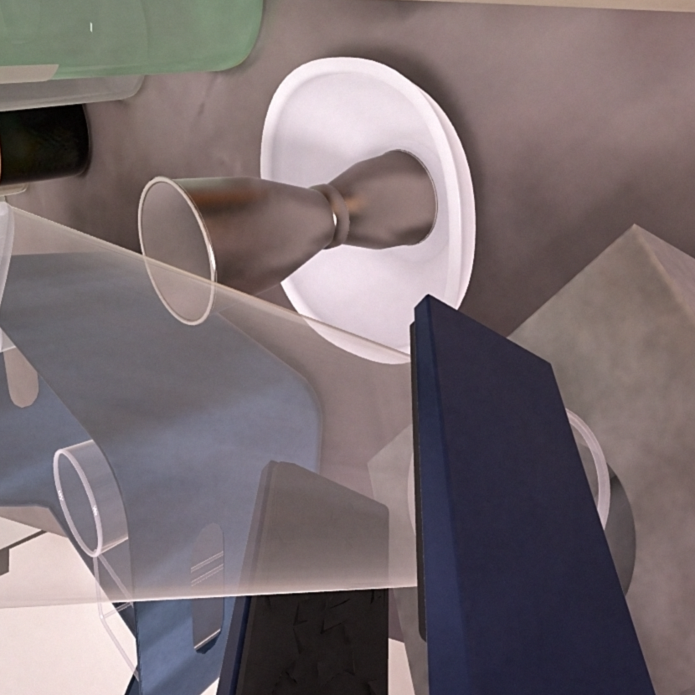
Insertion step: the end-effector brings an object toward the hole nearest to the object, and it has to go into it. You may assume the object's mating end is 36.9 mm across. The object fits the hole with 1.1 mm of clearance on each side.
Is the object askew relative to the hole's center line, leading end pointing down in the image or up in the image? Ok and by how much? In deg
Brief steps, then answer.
Leading end at (540, 490)
50 mm back along its center line: (329, 455)
If it were straight, that would be at (331, 448)
The difference has a component of 7.1 px down in the image
At about 6.56 px/mm, that's 7.1 / 6.56 = 1.1 mm
Its rear end leans asin(1.1 / 50) = 1° that way, so its leading end points up in the image
Answer: up, 1 deg

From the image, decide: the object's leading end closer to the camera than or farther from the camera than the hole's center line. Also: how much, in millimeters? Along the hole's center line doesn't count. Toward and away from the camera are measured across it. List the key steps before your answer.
Leading end at (540, 490), hole at (551, 536)
Gap along the axis ≈ 7.7 mm
Pushed straight in, it lands at (565, 495)
Its miss has a component of 9.5 px closer to the camera
Scale that way ≈ 3.93 px/mm
Offset = 9.5 / 3.93 = 2.4 mm
Answer: closer, 2.4 mm

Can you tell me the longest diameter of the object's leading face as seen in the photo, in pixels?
180 px

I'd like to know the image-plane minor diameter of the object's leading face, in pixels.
133 px

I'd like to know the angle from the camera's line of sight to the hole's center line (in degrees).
40 deg

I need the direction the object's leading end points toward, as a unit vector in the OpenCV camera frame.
[0.77, 0.29, 0.57]
